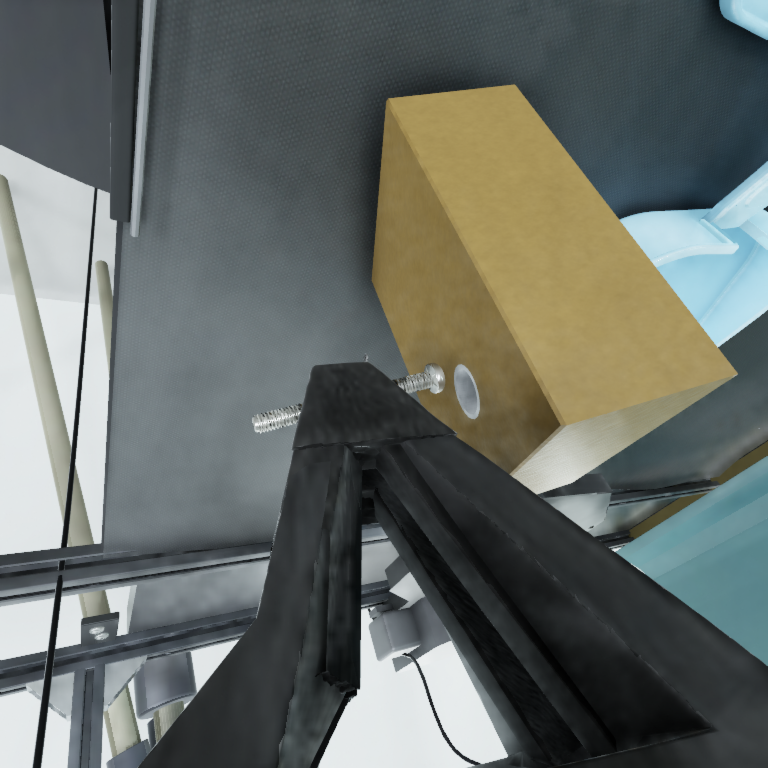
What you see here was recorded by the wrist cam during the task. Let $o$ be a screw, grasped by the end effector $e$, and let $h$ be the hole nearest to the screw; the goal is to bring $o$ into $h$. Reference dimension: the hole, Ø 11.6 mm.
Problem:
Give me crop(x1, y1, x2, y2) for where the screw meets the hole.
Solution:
crop(340, 300, 490, 450)
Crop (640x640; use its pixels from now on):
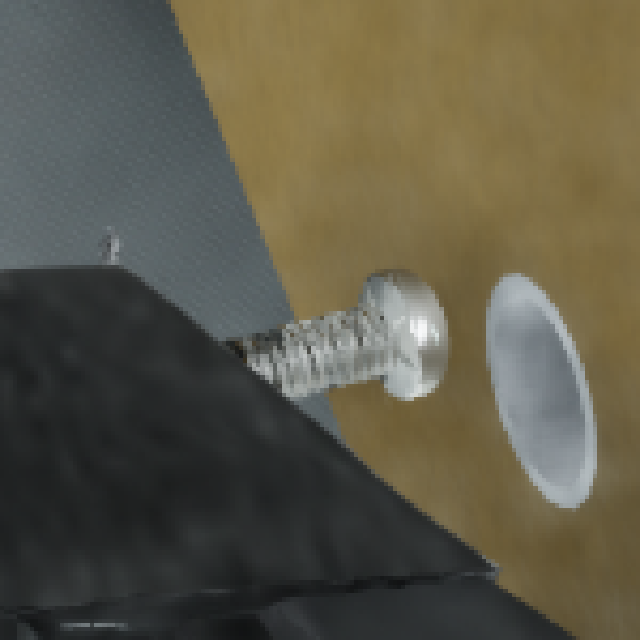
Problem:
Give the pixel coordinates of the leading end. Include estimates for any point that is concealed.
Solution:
(432, 325)
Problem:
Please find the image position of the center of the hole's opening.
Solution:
(538, 391)
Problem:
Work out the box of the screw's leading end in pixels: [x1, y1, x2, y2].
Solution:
[402, 261, 463, 387]
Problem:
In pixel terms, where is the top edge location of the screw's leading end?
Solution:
(415, 262)
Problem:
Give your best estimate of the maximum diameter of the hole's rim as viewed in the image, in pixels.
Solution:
199 px
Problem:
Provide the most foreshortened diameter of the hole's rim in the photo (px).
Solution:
75 px
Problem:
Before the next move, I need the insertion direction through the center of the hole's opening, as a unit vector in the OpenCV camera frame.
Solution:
[0.95, -0.24, 0.21]
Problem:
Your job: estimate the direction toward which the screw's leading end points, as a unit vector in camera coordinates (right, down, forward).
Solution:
[0.92, -0.24, 0.30]
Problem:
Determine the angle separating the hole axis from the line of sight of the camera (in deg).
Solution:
68°
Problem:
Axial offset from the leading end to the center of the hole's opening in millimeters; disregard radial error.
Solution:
8 mm
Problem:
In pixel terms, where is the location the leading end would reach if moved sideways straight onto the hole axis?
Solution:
(412, 425)
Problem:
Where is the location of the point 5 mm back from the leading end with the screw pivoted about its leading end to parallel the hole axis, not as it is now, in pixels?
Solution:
(345, 347)
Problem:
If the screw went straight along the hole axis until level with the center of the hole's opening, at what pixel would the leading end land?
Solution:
(566, 290)
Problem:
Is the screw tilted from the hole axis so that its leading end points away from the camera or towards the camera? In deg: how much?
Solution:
Away, 5°
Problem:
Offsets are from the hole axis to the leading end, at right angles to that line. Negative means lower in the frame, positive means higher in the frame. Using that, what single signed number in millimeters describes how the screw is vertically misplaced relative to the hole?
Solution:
+5 mm
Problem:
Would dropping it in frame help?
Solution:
Yes
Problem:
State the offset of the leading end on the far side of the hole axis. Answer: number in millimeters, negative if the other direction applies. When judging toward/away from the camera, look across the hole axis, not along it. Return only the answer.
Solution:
-8
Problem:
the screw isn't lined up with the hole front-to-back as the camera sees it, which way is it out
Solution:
forward, toward the camera
